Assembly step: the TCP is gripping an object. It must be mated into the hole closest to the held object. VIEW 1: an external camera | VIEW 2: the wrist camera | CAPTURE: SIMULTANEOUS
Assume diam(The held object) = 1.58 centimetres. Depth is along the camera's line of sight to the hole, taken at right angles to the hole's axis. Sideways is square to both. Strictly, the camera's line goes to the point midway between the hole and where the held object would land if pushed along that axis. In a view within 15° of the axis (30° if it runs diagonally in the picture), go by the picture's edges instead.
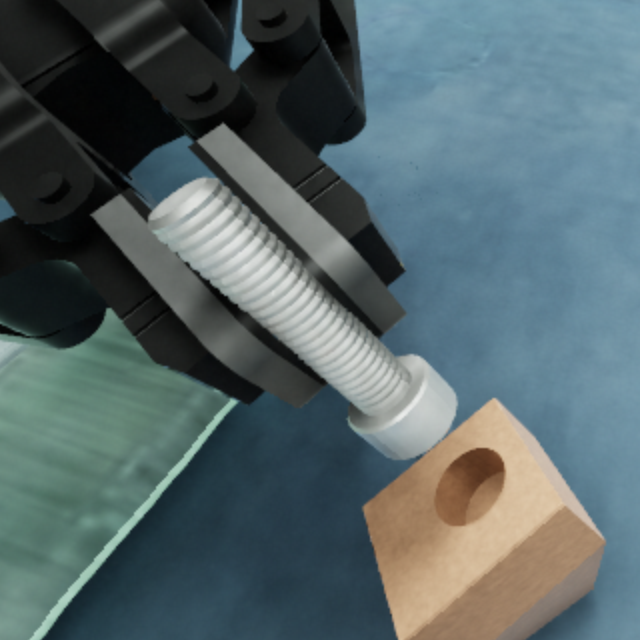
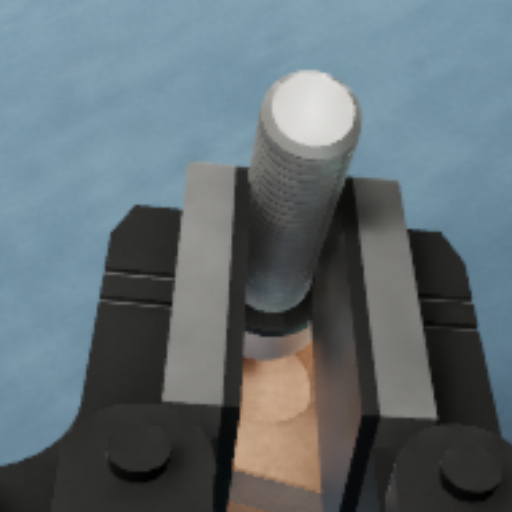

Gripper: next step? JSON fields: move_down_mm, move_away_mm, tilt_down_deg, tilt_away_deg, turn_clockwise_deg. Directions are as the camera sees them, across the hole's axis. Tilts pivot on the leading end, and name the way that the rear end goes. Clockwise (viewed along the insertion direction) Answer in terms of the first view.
{"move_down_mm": 3.6, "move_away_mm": 1.5, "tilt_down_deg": 3, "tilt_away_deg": 1, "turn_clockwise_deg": 0}
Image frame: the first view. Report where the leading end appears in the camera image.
[421, 423]
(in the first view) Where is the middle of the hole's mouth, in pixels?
[469, 485]
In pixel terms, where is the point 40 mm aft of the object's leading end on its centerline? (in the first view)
[242, 257]
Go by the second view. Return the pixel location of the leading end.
[263, 305]
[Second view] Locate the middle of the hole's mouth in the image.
[267, 365]
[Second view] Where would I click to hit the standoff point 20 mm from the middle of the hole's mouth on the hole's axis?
[290, 318]
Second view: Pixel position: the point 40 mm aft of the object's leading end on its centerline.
[301, 158]
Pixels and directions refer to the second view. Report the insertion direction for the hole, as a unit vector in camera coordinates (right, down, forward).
[-0.21, 0.36, 0.91]
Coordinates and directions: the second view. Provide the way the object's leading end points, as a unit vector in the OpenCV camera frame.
[-0.16, 0.38, 0.91]
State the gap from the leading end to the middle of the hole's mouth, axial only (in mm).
20.8 mm
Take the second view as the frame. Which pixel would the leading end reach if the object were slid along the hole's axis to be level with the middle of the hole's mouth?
[242, 356]
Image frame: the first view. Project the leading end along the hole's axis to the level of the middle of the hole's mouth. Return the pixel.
[485, 473]
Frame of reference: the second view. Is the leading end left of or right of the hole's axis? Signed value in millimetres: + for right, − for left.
-3.9
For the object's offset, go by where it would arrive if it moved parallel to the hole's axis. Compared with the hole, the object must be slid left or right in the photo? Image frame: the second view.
Right
